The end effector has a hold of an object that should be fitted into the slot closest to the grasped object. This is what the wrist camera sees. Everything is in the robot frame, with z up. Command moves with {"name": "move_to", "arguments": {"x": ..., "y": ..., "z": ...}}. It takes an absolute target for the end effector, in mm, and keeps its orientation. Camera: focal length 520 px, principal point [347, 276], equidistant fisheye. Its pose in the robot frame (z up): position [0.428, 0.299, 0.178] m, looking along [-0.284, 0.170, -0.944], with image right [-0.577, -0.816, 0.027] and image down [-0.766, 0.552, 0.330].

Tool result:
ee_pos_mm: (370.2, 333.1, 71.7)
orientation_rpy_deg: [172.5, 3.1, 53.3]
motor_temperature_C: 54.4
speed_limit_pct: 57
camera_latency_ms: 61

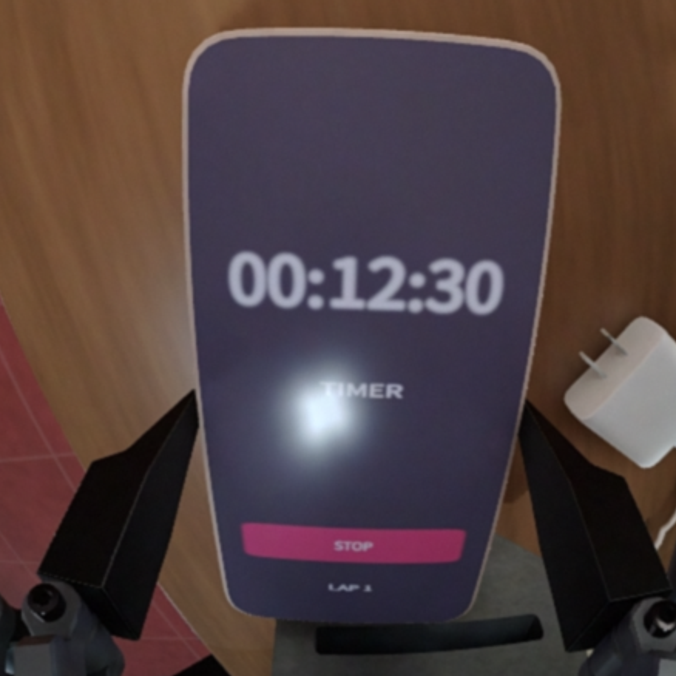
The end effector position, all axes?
(370.2, 333.1, 71.7)
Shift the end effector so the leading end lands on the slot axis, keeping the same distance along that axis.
{"name": "move_to", "arguments": {"x": 352.9, "y": 310.8, "z": 74.3}}
